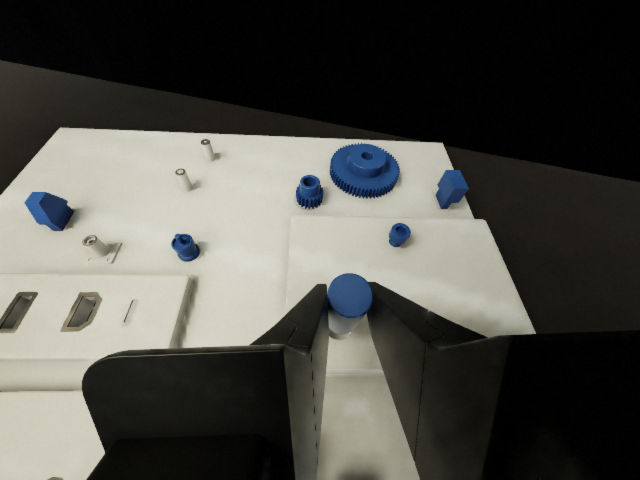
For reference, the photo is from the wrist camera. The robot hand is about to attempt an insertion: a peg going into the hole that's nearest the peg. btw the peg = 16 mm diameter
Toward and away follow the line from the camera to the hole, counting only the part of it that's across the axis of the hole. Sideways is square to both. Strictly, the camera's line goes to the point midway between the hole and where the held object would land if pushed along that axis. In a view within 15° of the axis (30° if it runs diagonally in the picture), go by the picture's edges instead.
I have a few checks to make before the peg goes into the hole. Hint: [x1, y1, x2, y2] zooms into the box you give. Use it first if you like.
[270, 260, 400, 390]
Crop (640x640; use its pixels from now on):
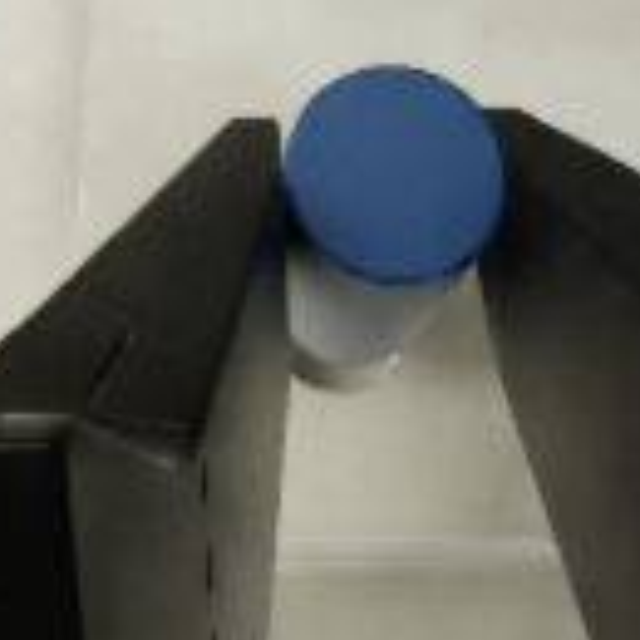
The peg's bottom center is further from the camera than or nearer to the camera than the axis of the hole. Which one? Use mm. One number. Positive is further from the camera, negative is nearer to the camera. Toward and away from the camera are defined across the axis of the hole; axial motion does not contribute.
-2.4
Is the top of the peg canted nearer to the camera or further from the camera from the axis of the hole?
Nearer
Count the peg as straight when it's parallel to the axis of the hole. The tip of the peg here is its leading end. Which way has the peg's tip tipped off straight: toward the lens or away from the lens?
Away from the lens, by 8.3°.
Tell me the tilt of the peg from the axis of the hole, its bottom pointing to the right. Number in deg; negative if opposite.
0.3
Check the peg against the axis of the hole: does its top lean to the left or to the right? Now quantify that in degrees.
0.3° left
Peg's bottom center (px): (352, 287)
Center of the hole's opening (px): (335, 316)
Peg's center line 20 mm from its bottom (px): (366, 250)
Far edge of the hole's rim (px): (360, 253)
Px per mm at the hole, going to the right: 8.6
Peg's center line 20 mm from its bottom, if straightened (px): (378, 222)
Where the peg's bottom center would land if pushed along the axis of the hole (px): (332, 337)
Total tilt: 8.3°
